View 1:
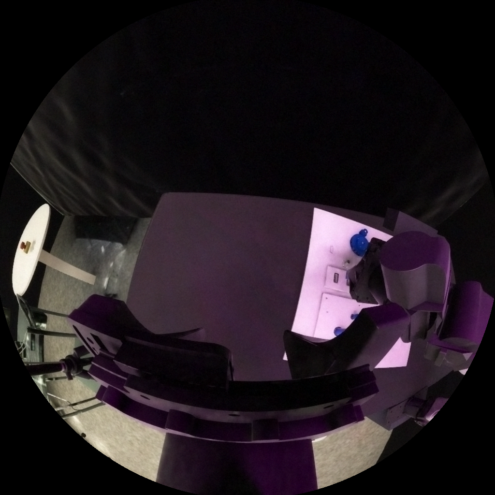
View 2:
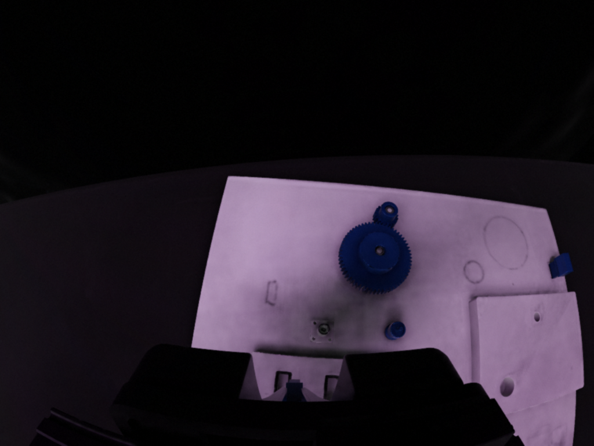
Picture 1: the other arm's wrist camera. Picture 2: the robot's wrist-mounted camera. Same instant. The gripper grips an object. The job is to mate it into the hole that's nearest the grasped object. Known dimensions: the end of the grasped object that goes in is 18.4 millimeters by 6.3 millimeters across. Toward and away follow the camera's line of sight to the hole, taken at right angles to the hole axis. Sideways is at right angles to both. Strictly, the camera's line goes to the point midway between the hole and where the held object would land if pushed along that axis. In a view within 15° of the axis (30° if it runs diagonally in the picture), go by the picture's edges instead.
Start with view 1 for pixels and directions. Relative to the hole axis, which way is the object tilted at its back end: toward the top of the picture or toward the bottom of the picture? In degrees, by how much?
Unclear from this view: probably between 20.0 degrees up and 38.0 degrees down. I'd look again from closer, or from another side.
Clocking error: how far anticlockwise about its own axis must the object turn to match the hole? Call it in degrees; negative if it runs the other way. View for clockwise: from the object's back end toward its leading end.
-4.3
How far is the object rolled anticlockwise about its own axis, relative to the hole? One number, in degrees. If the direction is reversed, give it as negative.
4.3
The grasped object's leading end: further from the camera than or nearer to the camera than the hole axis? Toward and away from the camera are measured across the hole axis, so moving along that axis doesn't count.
further
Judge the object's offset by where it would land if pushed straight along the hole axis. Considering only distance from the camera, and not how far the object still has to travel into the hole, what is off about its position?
It is too far from the camera
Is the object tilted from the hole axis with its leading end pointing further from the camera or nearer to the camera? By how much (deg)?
Unclear from this view: probably between 29.0 degrees nearer and 28.0 degrees further. I'd look again from closer, or from another side.
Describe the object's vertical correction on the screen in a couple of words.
Move it up
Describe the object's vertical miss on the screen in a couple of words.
Too far down
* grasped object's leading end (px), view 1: (347,274)
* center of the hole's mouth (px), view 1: (336,278)
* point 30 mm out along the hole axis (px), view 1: (342,274)
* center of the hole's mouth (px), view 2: (282,386)
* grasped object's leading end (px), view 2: (294,393)
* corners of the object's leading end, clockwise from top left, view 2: (289,379), (300,379), (299,407), (289,407)
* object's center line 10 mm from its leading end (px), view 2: (294,398)
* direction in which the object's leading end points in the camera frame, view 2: [0.01, 0.26, 0.97]
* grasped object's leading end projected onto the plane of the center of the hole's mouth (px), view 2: (295,388)
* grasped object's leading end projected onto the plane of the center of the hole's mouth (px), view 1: (339,279)
